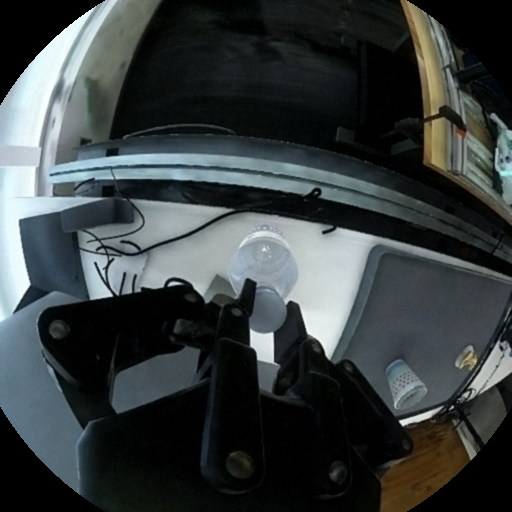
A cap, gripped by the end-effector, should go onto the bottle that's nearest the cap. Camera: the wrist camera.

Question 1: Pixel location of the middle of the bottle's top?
(262, 288)

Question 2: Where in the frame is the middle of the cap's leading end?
(261, 306)

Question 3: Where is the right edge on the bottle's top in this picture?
(277, 289)

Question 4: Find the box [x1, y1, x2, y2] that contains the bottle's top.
[247, 275, 277, 302]

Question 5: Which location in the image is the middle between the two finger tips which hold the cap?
(265, 302)

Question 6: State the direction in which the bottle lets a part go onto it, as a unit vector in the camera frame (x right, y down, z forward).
[0.06, -0.27, 0.96]

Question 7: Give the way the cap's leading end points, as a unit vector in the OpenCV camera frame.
[-0.10, 0.01, 0.99]

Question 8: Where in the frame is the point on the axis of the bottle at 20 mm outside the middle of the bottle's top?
(261, 300)

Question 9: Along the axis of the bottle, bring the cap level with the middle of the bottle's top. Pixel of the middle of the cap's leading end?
(263, 287)

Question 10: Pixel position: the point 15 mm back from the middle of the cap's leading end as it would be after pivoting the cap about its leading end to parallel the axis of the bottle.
(261, 319)

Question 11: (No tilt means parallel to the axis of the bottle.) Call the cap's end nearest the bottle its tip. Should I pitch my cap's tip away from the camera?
No.

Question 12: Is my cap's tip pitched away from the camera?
Yes.

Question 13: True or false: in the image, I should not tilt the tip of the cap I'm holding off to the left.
True
